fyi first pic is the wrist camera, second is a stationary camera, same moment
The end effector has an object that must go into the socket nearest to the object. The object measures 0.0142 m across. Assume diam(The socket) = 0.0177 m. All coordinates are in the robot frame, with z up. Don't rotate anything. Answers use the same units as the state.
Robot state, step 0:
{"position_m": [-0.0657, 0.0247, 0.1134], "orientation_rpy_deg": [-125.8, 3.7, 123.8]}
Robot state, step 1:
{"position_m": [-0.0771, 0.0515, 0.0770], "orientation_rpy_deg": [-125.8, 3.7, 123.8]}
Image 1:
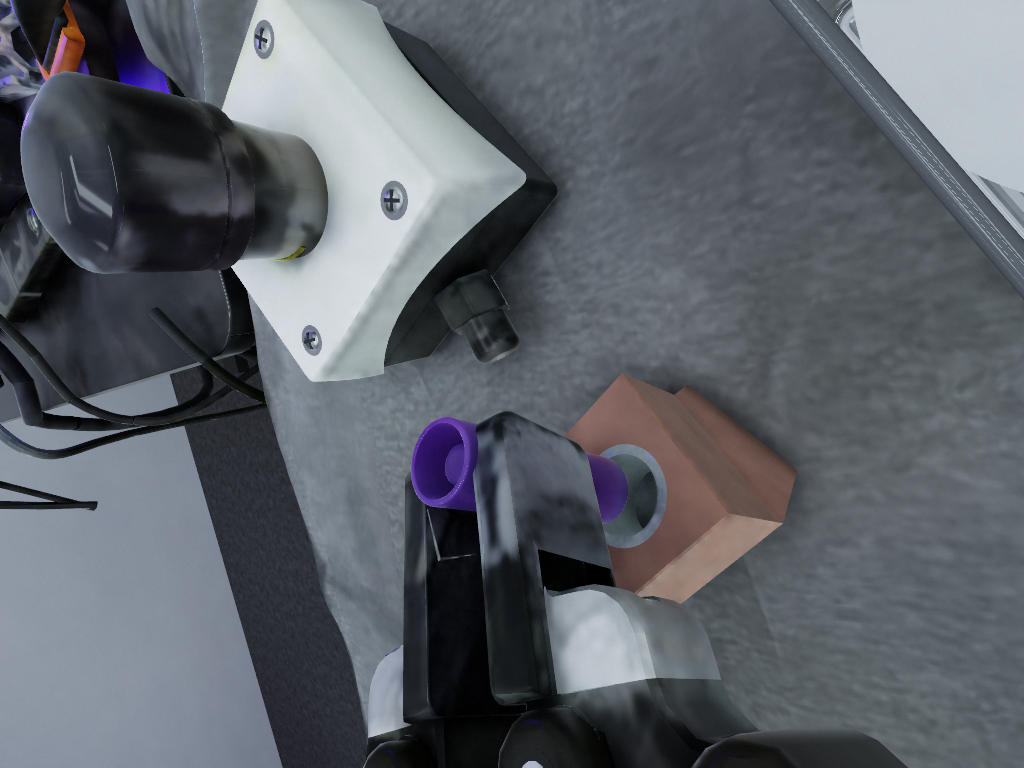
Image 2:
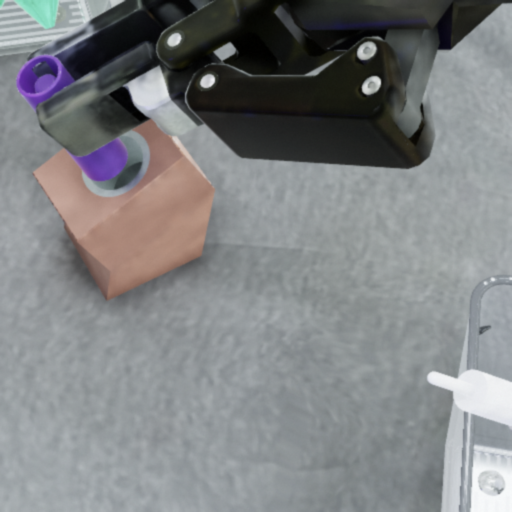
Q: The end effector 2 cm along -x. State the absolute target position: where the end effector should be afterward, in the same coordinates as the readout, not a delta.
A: [-0.0971, 0.0515, 0.0770]
